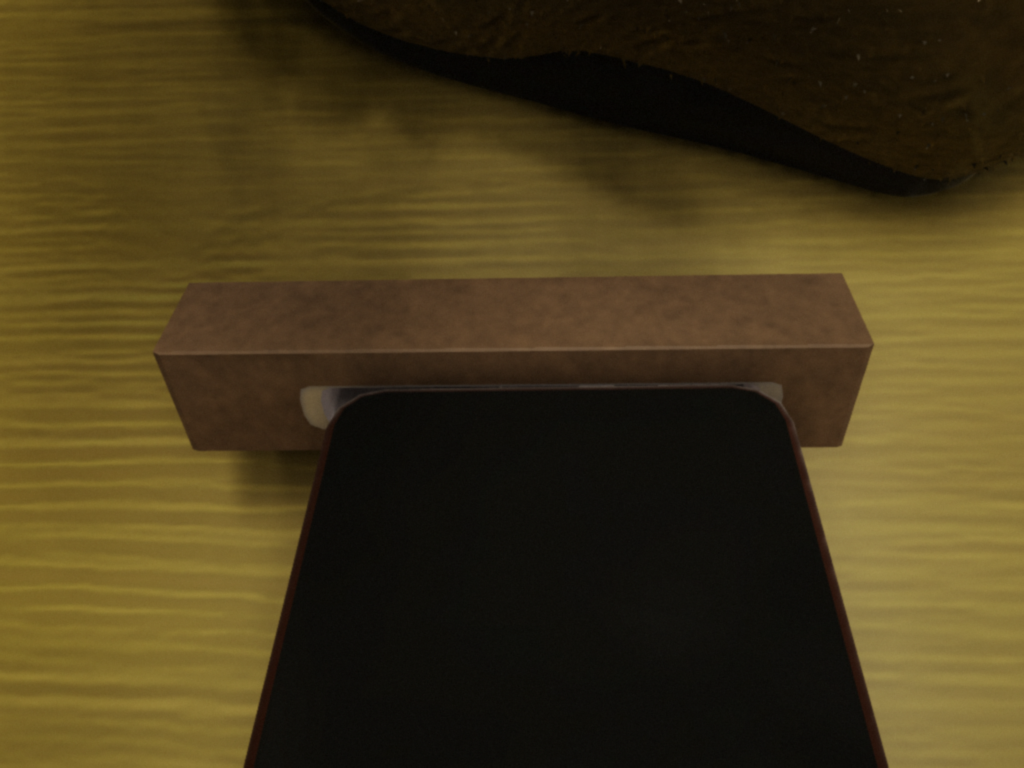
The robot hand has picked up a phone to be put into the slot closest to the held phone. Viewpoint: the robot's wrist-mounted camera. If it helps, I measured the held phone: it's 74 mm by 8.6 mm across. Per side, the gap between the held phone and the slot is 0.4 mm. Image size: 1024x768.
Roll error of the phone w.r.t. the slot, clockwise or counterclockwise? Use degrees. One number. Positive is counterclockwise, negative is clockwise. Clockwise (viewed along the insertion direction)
+0.5

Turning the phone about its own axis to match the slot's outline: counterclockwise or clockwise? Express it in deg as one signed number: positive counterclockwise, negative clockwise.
-0.5

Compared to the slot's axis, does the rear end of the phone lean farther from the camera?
yes

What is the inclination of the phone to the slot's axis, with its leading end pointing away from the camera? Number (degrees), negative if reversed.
-3.3

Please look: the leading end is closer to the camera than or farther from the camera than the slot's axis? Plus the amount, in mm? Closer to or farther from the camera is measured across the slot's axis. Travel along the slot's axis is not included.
closer, 3.8 mm

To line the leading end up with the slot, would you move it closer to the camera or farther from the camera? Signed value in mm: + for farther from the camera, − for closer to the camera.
+3.8
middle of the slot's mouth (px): (538,406)
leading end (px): (556,399)
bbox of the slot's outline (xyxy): [317, 384, 763, 427]
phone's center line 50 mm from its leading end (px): (559,688)
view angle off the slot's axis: 43.5°
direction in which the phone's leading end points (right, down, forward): [0.03, -0.71, 0.70]
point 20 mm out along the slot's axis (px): (538,496)
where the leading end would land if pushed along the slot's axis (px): (556,389)
